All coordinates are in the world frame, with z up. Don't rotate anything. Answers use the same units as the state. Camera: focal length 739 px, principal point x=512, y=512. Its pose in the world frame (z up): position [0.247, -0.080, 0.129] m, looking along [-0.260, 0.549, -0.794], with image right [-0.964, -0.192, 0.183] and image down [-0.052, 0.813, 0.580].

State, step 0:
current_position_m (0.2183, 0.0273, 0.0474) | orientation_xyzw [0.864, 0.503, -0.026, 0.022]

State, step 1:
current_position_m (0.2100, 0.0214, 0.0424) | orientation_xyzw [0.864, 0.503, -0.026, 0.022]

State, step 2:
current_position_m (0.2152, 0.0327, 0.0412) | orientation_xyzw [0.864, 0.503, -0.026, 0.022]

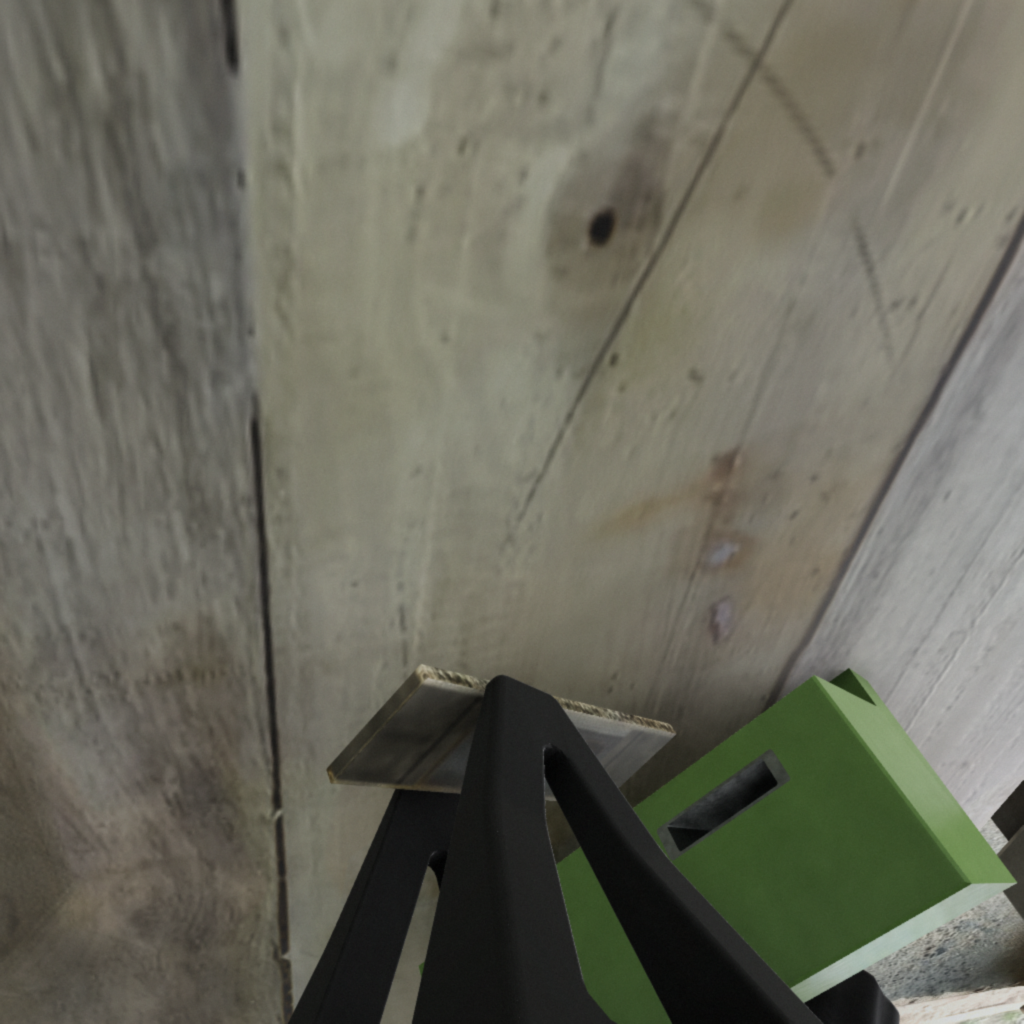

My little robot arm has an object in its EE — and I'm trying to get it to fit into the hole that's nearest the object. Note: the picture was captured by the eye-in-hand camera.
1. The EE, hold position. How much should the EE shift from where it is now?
(0.0000, 0.0000, 0.0000)

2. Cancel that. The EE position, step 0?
(0.2183, 0.0273, 0.0474)
